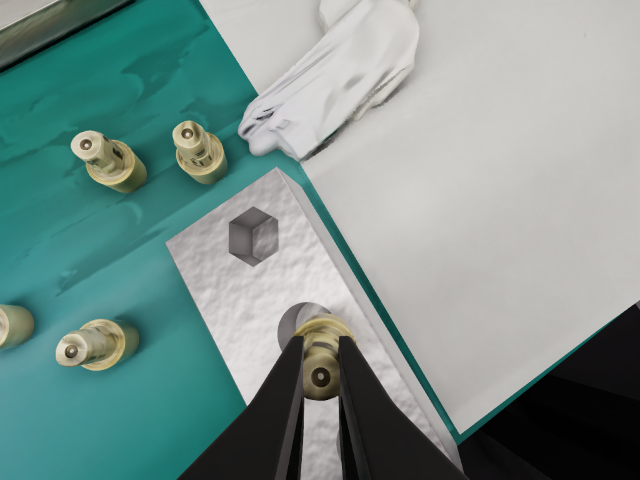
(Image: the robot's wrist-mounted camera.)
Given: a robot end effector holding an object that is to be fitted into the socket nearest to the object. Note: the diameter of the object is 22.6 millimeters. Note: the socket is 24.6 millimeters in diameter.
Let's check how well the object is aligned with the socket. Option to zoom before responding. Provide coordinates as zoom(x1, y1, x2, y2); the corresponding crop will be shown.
zoom(220, 240, 430, 450)
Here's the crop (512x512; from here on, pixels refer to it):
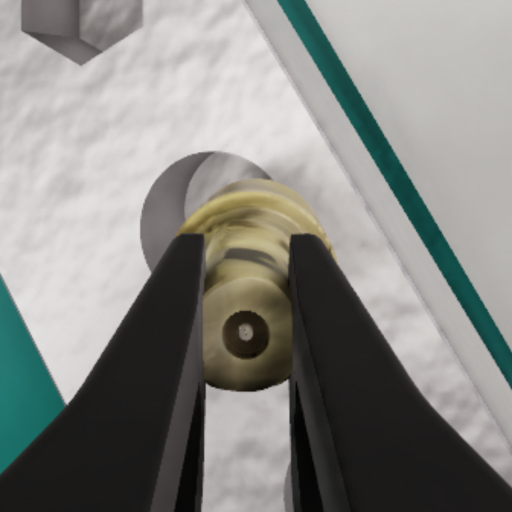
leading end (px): (257, 246)
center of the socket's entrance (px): (215, 232)
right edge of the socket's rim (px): (294, 235)
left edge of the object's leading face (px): (188, 246)
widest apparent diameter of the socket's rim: 165 px
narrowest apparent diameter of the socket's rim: 152 px
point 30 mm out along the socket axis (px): (152, 268)
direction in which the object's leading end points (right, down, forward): [0.05, 0.03, 1.00]
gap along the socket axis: 4 mm
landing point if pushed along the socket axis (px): (263, 242)
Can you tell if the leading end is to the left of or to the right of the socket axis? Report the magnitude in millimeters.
7 mm right
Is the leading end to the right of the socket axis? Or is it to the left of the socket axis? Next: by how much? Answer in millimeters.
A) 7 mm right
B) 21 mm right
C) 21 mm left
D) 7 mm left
A
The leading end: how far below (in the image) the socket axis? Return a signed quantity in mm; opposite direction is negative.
1
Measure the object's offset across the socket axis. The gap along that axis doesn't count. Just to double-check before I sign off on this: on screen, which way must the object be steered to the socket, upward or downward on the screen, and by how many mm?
Upward, 1 mm
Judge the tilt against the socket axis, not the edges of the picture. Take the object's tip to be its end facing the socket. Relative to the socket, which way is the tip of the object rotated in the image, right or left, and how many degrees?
Left, 10 degrees
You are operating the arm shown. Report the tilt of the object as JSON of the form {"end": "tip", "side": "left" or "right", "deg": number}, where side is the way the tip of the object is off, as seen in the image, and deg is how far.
{"end": "tip", "side": "left", "deg": 10}
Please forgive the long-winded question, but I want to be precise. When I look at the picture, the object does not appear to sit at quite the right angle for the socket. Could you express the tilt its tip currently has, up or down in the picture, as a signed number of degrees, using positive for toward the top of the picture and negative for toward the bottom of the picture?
+4°
